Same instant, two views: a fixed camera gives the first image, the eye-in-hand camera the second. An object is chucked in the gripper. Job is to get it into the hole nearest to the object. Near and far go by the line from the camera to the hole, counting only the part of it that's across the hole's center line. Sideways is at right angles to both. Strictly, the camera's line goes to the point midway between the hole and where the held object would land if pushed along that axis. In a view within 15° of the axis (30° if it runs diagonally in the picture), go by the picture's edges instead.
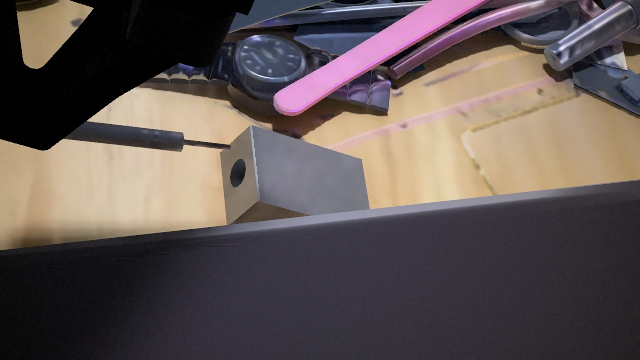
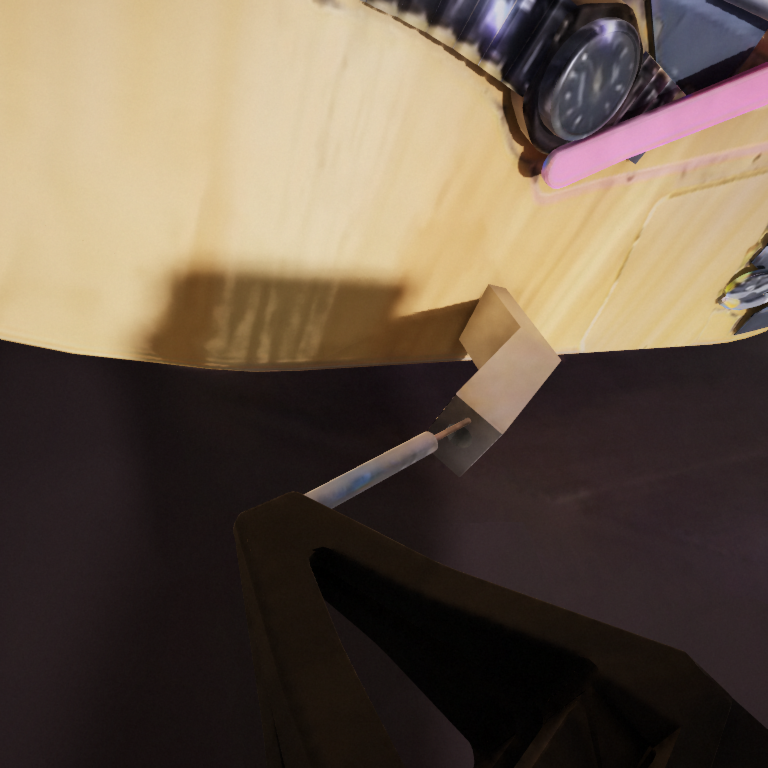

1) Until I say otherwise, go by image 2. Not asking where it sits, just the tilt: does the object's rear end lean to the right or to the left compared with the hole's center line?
left

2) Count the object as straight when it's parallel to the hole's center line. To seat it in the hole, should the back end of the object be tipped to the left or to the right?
right

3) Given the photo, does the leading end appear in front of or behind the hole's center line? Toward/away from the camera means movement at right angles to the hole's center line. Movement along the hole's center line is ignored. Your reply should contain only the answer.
in front

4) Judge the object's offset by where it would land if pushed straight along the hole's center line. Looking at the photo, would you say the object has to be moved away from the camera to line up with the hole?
Yes
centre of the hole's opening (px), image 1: (237,173)
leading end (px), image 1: (229,147)
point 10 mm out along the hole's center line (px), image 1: (207,164)
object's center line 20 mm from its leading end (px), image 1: (162,139)
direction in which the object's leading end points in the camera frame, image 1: [0.92, 0.10, 0.38]
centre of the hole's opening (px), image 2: (458,435)
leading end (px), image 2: (468,420)
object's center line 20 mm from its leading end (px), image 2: (413,449)
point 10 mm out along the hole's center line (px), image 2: (440,456)
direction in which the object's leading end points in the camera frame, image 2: [0.75, -0.32, 0.58]
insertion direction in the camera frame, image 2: [0.58, -0.50, 0.64]
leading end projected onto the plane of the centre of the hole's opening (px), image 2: (471,417)
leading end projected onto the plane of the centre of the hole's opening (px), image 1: (233,148)
